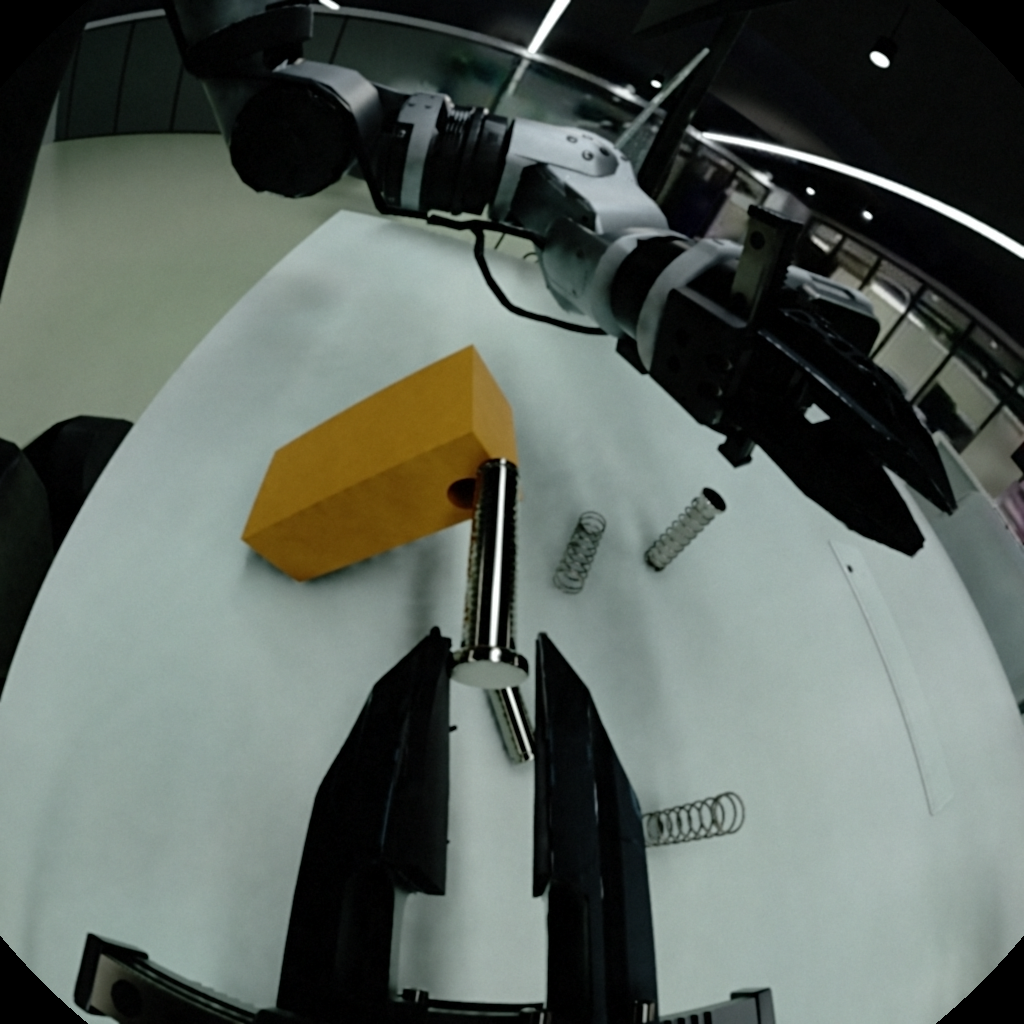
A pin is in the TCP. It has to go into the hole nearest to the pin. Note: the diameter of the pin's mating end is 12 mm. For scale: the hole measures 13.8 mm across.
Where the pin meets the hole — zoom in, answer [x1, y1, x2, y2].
[390, 320, 670, 600]
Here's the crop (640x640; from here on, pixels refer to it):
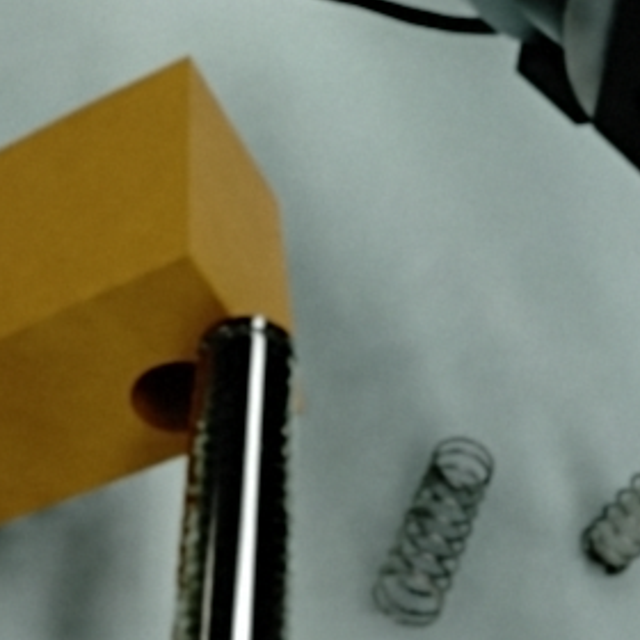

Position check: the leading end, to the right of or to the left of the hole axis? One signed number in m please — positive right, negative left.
0.009

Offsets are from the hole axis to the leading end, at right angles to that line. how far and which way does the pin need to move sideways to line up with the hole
9 mm left

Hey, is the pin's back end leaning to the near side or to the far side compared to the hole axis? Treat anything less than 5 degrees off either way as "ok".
ok

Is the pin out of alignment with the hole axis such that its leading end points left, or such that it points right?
right

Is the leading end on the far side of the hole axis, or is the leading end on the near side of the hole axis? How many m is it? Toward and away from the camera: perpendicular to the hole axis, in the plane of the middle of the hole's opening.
near side, 0.015 m

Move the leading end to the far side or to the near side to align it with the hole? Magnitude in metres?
far side, 0.015 m
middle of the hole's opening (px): (180, 398)
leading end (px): (247, 348)
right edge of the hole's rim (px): (232, 397)
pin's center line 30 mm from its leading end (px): (236, 554)
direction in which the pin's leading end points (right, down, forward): [0.02, -0.76, 0.65]
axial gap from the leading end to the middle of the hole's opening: 0.006 m
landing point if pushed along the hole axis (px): (245, 315)
